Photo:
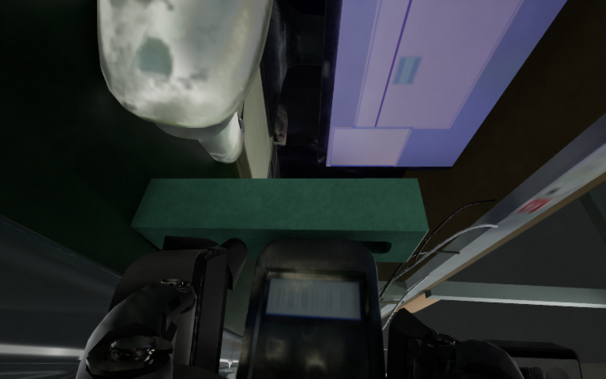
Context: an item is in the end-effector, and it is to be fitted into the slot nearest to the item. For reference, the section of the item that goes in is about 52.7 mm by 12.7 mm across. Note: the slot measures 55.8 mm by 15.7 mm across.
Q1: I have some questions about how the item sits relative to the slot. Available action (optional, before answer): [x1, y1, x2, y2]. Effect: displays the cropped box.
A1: [130, 89, 420, 379]
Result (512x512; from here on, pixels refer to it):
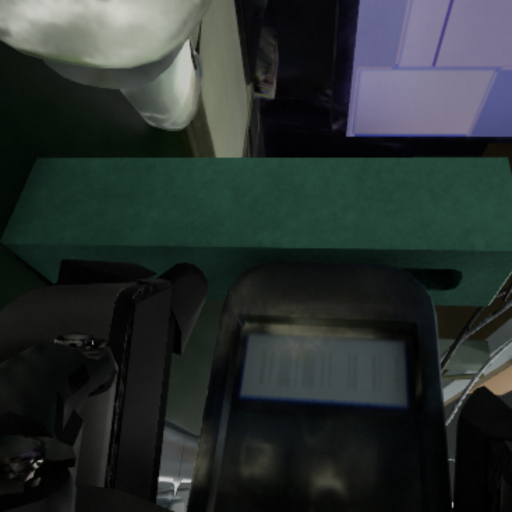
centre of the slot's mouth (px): (359, 278)
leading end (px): (329, 267)
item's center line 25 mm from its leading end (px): (324, 363)
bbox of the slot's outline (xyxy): [258, 265, 466, 291]
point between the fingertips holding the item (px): (319, 410)
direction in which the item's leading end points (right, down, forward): [0.07, -0.81, 0.58]
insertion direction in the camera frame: [0.05, -0.83, 0.56]
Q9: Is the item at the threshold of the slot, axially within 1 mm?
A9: yes
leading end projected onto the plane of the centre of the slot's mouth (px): (329, 264)
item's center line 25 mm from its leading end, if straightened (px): (327, 364)
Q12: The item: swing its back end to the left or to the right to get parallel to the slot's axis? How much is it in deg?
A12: 1 degree right
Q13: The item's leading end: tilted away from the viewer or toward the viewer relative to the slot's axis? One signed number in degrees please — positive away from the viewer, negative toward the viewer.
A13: 1
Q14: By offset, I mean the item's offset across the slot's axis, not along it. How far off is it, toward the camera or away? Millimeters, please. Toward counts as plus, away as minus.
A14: +9.2 mm
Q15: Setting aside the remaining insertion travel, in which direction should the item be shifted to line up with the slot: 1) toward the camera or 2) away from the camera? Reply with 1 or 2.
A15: 2
